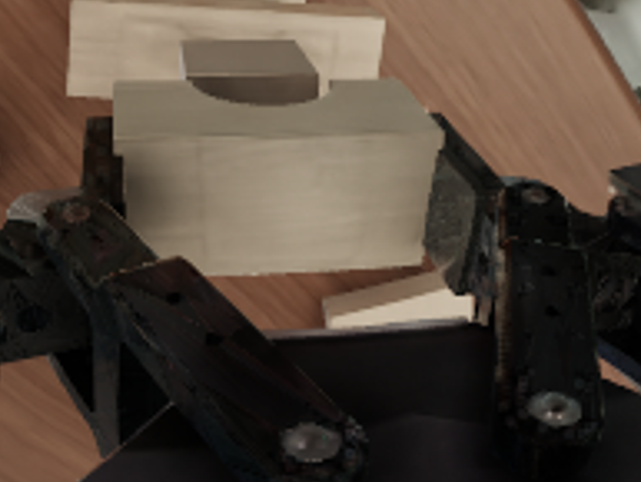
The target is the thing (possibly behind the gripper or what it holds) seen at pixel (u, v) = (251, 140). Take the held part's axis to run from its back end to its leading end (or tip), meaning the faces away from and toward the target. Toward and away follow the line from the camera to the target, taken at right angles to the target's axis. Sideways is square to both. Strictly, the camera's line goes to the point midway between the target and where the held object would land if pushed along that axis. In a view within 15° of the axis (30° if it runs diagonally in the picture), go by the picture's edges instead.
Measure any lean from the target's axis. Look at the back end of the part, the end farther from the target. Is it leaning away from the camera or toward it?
Away

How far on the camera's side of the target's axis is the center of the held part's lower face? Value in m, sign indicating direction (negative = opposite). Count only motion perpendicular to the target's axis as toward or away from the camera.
0.0002

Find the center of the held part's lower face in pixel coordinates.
[256, 142]

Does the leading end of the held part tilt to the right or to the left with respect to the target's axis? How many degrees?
Left, 1°

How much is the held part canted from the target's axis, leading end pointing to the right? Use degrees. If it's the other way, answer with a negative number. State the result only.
-1

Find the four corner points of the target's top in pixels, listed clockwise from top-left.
[184, 74], [321, 72], [313, 201], [182, 204]

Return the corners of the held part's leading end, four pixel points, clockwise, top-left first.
[112, 79], [398, 77], [382, 197], [113, 204]

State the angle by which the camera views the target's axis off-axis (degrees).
23°

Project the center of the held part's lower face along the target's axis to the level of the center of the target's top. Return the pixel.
[254, 138]

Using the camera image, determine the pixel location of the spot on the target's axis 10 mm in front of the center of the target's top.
[257, 158]

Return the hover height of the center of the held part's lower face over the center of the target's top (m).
0.0025 m

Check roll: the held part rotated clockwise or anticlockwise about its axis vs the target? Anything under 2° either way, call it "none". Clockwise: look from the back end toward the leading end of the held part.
none

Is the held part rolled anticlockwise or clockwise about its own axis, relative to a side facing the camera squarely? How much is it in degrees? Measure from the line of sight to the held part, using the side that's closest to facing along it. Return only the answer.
Clockwise, 23°
